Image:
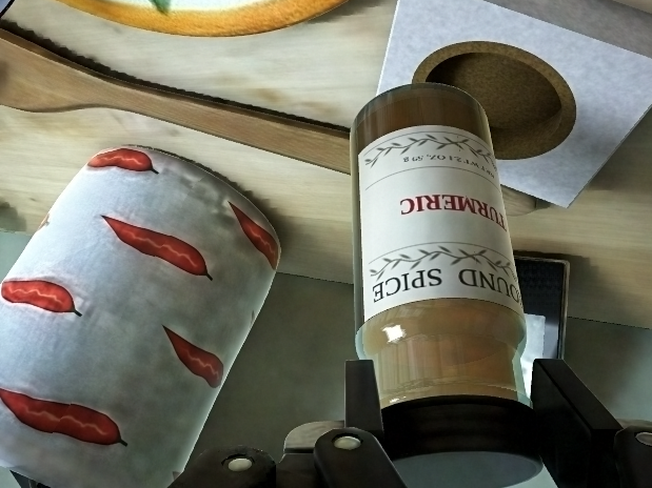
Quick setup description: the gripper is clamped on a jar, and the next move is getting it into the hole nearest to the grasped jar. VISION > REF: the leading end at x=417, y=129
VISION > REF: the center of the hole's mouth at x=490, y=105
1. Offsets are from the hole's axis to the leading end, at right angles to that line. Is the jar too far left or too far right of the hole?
left
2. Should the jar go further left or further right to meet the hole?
right
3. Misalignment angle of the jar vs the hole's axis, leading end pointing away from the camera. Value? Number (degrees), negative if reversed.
7
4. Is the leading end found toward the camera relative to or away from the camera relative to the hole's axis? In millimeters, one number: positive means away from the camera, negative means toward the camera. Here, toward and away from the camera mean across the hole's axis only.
2.9
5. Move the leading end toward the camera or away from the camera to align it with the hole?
Toward
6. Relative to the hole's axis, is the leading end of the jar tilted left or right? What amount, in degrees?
Left, 21°
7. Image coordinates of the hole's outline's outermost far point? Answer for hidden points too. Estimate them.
x=472, y=146
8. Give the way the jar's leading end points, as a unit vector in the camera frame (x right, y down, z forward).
[-0.01, -0.83, 0.55]
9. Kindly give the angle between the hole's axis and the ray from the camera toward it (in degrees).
48°
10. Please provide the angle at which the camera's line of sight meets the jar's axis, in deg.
48°
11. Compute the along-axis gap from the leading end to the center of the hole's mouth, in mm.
17.2 mm
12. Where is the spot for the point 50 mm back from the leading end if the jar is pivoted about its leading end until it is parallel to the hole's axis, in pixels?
x=367, y=253
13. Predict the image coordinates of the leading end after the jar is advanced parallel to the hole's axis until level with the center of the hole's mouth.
x=432, y=92
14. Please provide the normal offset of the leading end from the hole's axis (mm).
20.2 mm
